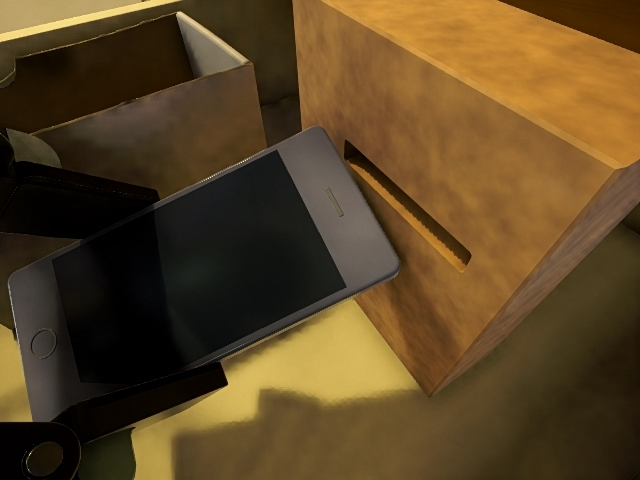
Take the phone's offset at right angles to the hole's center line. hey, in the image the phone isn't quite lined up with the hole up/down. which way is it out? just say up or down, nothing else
up
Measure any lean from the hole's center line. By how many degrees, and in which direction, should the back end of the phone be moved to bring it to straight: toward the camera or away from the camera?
18°, toward the camera
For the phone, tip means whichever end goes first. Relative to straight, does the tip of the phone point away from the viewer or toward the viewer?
toward
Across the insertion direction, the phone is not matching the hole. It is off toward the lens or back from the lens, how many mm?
Back from the lens, 7.8 mm.
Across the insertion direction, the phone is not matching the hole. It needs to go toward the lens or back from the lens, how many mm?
Toward the lens, 7.8 mm.
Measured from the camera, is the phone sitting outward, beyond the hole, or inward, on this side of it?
Outward
